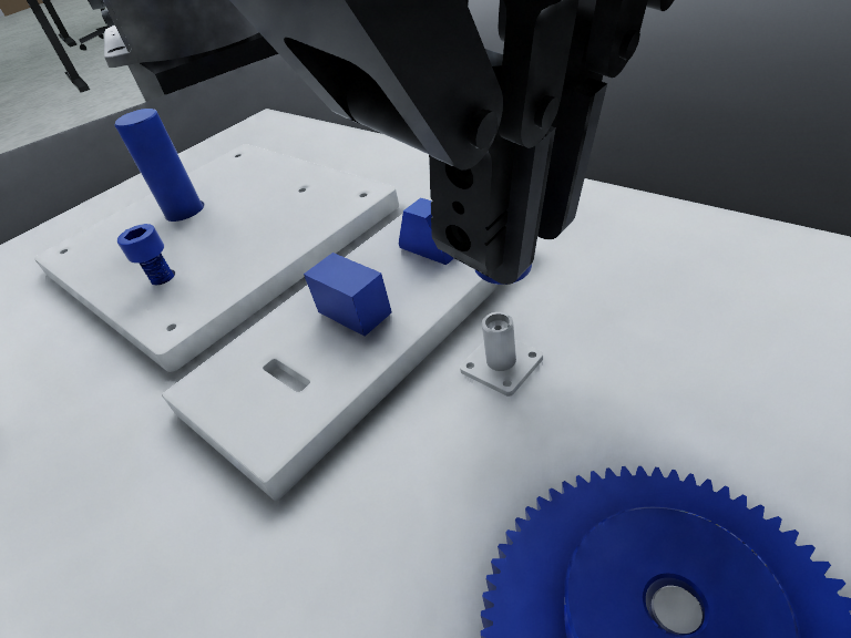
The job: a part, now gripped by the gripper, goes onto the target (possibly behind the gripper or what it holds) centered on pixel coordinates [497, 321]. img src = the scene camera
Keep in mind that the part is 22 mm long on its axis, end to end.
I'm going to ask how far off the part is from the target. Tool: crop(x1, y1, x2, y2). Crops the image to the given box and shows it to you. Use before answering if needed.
crop(440, 220, 580, 360)
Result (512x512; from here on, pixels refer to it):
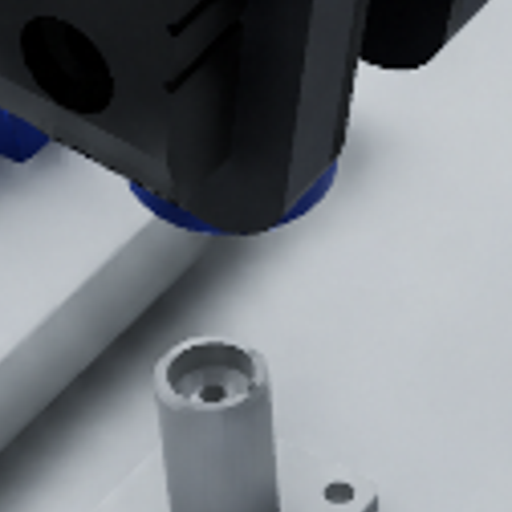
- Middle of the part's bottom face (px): (230, 168)

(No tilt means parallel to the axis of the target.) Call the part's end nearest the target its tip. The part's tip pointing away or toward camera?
away

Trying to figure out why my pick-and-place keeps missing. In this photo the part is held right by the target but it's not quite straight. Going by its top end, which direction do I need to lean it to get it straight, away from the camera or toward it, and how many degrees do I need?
Away from the camera, 4°
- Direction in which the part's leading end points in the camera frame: [0.11, 0.68, 0.72]

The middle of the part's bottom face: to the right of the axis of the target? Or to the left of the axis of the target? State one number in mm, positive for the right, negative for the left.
2.7

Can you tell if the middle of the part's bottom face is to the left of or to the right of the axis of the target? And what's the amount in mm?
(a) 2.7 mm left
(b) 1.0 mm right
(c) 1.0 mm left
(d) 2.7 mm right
d
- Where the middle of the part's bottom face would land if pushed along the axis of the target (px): (242, 310)
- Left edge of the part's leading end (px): (125, 175)
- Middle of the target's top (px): (210, 372)

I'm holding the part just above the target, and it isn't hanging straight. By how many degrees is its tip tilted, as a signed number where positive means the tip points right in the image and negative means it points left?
-3°

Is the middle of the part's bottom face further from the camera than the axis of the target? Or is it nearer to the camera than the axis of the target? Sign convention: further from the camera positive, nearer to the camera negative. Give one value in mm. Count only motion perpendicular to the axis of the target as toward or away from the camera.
6.3

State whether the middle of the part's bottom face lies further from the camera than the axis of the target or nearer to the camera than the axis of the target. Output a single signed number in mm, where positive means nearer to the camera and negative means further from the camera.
-6.3
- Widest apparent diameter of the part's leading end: 211 px
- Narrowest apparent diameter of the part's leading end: 139 px
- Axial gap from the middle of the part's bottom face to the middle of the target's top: 13.2 mm
